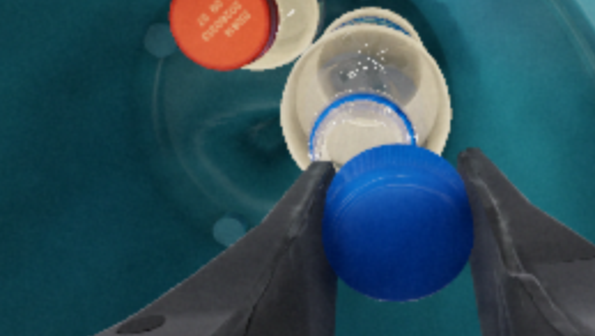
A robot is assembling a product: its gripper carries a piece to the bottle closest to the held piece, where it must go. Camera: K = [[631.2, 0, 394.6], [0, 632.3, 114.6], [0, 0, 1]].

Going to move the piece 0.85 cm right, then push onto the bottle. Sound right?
No. That move goes the wrong way. Swing the piece's back end 8 degrees toward the camera, pivoting on its leading end. Move the piece 0.85 cm left. Then slide it straight on.
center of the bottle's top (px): [361, 158]
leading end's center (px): [397, 209]
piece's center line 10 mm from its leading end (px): [398, 233]
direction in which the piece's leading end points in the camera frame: [-0.02, -0.34, 0.94]
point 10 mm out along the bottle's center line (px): [360, 169]
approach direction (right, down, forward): [-0.02, -0.20, 0.98]
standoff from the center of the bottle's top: 3.58 cm
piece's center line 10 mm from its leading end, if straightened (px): [398, 227]
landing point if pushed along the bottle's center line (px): [393, 163]
